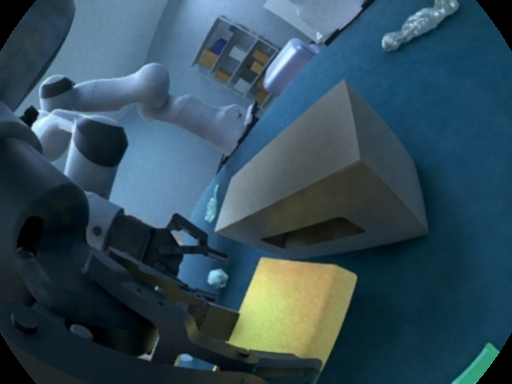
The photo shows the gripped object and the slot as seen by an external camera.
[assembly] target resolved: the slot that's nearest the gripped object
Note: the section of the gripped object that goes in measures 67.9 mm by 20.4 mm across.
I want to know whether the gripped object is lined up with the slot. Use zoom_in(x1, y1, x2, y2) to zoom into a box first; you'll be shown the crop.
zoom_in(210, 174, 420, 384)
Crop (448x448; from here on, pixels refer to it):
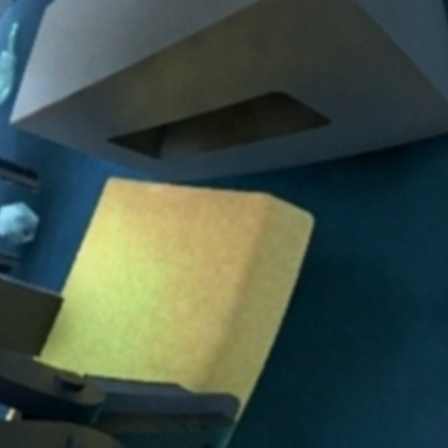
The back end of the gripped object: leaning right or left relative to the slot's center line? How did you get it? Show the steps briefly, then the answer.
Leading end at (196, 194)
50 mm back along its center line: (132, 362)
If it were straight, that would be at (161, 372)
The difference has a component of 30.7 px left
At about 3.84 px/mm, that's 30.7 / 3.84 = 8.0 mm
Its back end leans asin(8.0 / 50) = 9° that way, so its leading end points right
=> left
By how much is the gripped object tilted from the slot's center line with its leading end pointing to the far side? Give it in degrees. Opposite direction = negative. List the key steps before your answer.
If it were straight, the gripped object would be seen about 79° from end-on
It's seen about 82° from end-on
Its back end leans 82 - 79 = 3° to the far side, so its leading end points to the near side
=> -3
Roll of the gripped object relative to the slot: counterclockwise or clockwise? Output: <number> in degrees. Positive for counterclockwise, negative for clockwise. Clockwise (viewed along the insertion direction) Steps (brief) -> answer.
Across its leading end, its midline runs from (169, 182) to (220, 204)
Matched to the slot, that would run from (169, 182) to (220, 204)
So it's rolled about 0°
=> 0
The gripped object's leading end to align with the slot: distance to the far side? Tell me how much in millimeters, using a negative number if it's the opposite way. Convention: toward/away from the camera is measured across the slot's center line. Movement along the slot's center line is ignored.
0.0
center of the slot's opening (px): (204, 135)
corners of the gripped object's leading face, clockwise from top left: (107, 174), (268, 191), (318, 214), (154, 194)
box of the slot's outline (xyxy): [103, 89, 336, 160]
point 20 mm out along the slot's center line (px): (194, 203)
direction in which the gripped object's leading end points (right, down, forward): [0.35, -0.85, 0.40]
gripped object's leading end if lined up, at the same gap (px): (195, 194)
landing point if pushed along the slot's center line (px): (204, 135)
